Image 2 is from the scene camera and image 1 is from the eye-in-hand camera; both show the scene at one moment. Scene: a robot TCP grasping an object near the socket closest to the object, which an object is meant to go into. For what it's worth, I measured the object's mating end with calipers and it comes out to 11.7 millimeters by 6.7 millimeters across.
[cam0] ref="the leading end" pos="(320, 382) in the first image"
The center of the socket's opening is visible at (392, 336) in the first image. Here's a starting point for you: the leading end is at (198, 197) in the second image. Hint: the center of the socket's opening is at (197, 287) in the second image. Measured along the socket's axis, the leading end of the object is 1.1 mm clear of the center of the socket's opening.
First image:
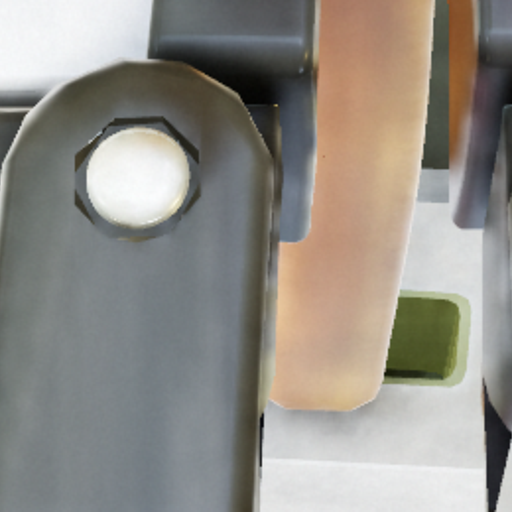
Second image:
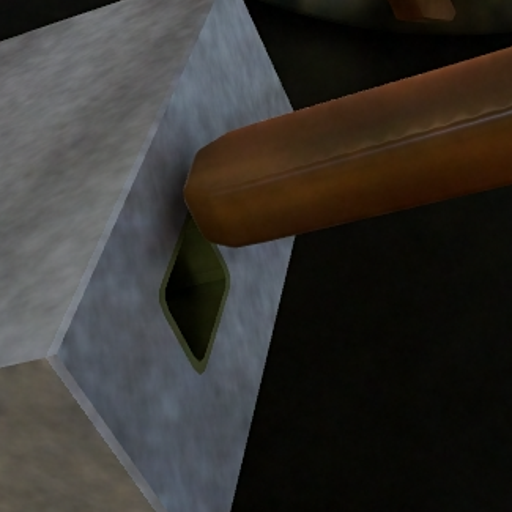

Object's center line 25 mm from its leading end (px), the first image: (330, 272)
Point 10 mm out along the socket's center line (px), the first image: (398, 295)
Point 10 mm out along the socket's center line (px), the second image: (298, 263)
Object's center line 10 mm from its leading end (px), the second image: (298, 171)
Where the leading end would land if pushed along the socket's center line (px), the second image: (188, 199)
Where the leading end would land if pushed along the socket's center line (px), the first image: (320, 386)
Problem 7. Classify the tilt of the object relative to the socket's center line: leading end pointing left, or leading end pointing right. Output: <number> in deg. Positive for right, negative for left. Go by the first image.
0
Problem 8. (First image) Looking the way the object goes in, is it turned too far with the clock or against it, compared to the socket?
Against it
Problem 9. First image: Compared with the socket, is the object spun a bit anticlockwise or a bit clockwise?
anticlockwise
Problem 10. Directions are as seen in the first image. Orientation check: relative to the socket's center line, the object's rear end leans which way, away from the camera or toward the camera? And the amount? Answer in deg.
1° away
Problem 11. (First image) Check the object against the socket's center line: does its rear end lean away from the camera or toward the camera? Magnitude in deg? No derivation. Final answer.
1° away
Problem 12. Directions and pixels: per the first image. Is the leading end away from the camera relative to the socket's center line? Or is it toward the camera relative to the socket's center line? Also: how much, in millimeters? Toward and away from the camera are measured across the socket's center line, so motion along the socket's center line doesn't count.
5.7 mm toward
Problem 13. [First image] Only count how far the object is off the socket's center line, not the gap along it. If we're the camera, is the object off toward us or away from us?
toward us
